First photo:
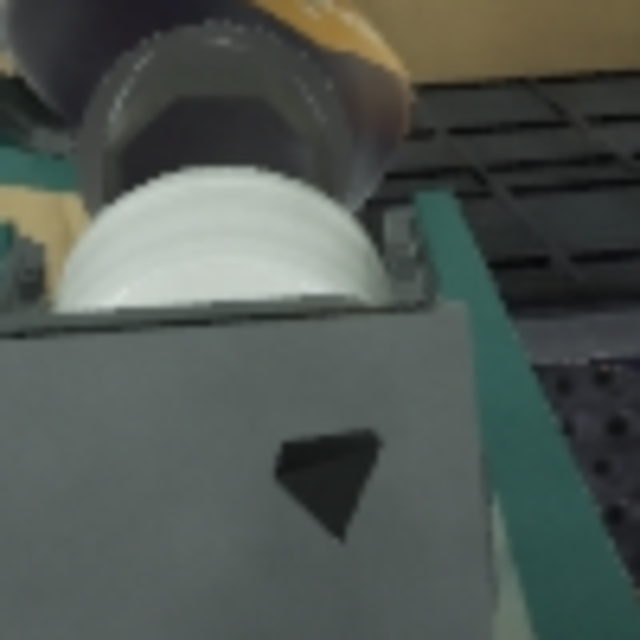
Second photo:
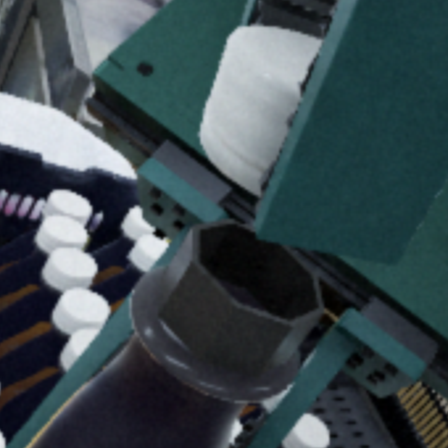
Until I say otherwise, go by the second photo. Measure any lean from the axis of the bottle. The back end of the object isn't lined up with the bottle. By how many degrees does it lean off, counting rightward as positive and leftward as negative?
-11°
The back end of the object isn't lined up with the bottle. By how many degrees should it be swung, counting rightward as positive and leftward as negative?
+11°
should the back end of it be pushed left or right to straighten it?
right
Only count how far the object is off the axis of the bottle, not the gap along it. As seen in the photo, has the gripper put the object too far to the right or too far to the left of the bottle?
It has put it too far to the left.
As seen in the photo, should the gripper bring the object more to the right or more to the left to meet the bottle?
It should bring it more to the right.
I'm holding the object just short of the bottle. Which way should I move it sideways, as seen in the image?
Right.
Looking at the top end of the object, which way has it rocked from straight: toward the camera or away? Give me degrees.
Toward the camera, 4°
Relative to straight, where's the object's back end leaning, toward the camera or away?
It's leaning toward the camera.
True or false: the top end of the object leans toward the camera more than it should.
True
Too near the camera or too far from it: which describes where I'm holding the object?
Too near the camera.
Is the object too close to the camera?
Yes.
